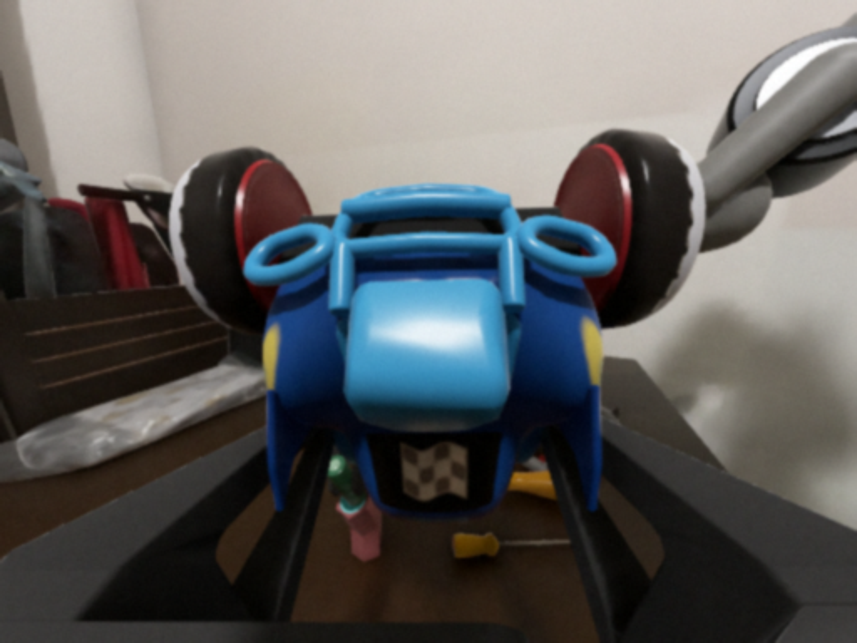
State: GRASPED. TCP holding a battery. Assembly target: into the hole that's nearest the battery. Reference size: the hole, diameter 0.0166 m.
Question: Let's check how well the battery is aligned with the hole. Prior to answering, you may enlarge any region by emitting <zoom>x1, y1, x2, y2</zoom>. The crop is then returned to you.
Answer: <zoom>260, 430, 430, 600</zoom>
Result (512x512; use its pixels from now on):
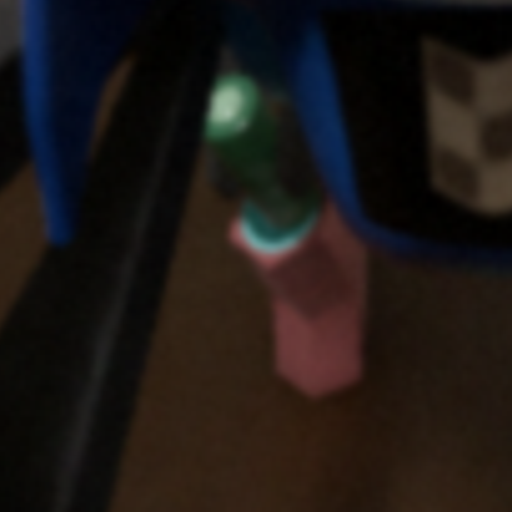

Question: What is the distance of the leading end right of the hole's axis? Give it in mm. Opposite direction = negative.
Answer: 3.4

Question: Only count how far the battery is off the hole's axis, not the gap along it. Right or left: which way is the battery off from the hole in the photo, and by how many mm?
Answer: Right, 3.4 mm

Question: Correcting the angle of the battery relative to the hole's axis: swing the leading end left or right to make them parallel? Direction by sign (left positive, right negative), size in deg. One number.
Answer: 0

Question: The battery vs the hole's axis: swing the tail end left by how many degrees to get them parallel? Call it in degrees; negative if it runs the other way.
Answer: 0

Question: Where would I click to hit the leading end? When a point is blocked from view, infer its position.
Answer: x=291, y=200

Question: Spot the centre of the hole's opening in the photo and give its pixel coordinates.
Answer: x=280, y=206

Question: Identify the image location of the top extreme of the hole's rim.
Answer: x=286, y=171

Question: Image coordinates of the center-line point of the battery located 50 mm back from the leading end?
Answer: x=224, y=103

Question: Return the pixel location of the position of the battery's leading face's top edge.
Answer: x=296, y=170

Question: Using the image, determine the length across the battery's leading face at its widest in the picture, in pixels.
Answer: 66 px

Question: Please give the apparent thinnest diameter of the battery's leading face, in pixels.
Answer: 50 px

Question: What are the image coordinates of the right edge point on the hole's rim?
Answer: x=313, y=204

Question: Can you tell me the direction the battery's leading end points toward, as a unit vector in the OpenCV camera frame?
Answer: [0.14, 0.77, 0.62]

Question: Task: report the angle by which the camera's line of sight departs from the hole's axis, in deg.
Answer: 30°

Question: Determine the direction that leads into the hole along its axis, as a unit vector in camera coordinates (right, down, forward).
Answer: [0.14, 0.78, 0.61]

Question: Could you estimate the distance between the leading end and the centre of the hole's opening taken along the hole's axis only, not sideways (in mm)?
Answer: 2.1 mm

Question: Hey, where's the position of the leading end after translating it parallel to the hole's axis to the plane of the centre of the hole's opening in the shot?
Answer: x=294, y=203
